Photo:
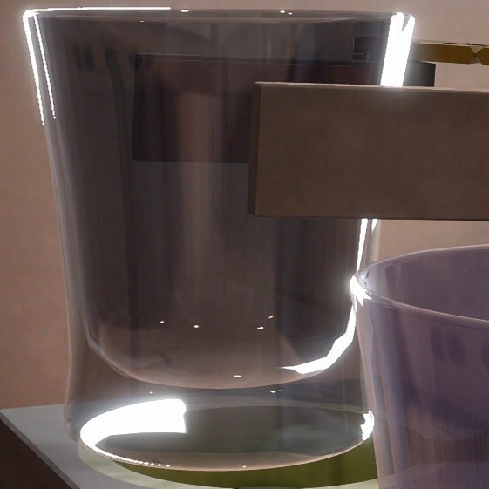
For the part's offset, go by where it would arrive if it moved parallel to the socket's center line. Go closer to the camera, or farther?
Closer.
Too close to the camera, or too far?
Too far.
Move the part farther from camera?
No
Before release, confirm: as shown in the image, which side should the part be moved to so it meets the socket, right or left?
Right
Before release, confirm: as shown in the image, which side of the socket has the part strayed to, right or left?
Left
